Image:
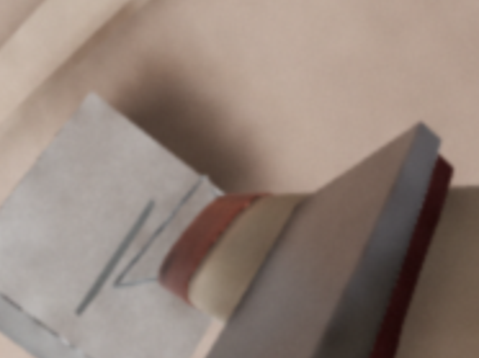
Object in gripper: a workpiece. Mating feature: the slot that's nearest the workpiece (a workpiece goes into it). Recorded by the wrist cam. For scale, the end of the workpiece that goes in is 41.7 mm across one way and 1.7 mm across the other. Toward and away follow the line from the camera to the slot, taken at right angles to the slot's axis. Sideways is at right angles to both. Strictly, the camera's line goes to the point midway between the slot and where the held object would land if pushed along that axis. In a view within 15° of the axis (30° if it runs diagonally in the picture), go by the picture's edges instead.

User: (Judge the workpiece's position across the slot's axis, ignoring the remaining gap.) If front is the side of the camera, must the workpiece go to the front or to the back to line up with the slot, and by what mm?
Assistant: To the front, 11.7 mm.

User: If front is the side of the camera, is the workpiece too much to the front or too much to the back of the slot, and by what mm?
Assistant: Too much to the back, 11.7 mm.

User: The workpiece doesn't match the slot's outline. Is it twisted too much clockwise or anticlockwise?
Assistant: clockwise

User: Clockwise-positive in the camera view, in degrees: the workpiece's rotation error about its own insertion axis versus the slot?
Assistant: 3.0°

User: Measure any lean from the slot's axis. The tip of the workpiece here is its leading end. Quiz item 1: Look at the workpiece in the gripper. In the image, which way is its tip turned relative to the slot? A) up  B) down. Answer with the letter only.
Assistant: A

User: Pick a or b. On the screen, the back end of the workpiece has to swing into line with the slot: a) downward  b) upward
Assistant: b

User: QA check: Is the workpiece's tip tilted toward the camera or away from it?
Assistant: The tip is tilted 16.4° away from the camera.
